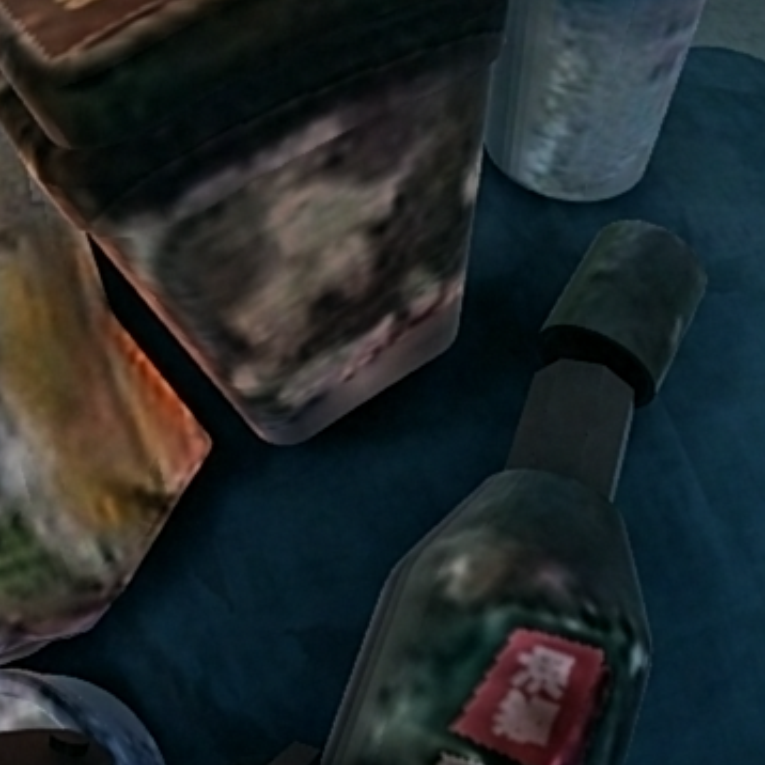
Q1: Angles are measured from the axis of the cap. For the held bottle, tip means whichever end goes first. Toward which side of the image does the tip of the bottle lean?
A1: Left
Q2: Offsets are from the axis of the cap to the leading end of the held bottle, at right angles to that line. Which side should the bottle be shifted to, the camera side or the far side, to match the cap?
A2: The camera side, 2.7 mm.
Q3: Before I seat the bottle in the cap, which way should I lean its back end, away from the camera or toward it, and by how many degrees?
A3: Away from the camera, by 9.9 degrees.
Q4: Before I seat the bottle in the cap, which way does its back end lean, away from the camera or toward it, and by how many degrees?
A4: Toward the camera, by 9.9 degrees.
